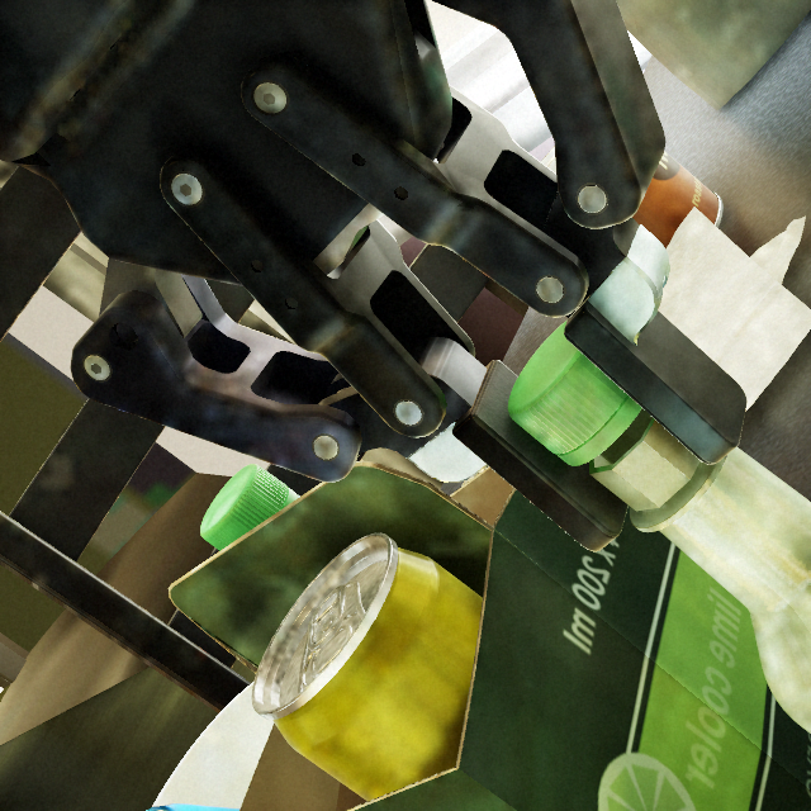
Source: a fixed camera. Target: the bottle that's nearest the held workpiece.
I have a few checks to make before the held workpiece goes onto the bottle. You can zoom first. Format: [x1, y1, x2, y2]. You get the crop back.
[480, 330, 680, 530]
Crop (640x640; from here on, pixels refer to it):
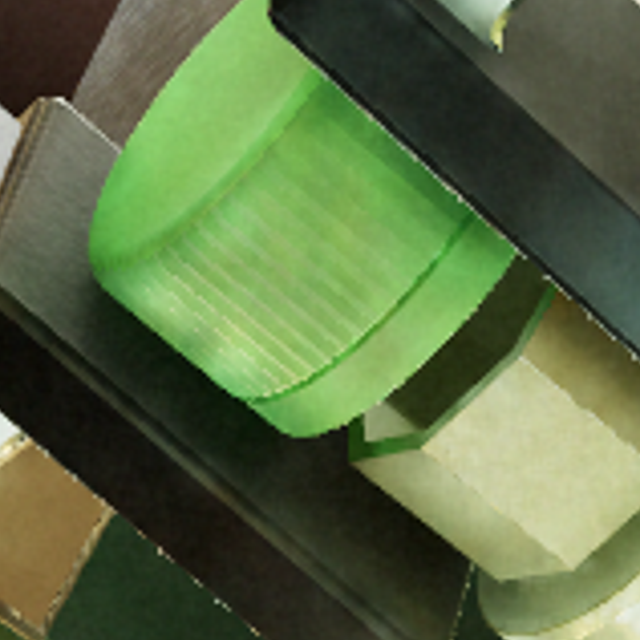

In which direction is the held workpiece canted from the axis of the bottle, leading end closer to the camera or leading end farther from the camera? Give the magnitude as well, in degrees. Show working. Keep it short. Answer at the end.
If it were straight, the held workpiece would be seen about 69° from end-on
It's seen about 72° from end-on
Its tail end leans 72 - 69 = 3° farther from the camera, so its leading end points closer to the camera
=> Closer, 3°
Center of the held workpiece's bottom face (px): [423, 260]
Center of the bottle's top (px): [462, 319]
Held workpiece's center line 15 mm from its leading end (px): [233, 105]
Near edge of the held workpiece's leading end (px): [479, 305]
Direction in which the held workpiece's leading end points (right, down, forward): [0.76, 0.60, 0.23]
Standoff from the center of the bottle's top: 3.6 mm
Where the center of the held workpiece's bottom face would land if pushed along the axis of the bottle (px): [468, 296]
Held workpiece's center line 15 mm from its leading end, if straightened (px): [235, 107]
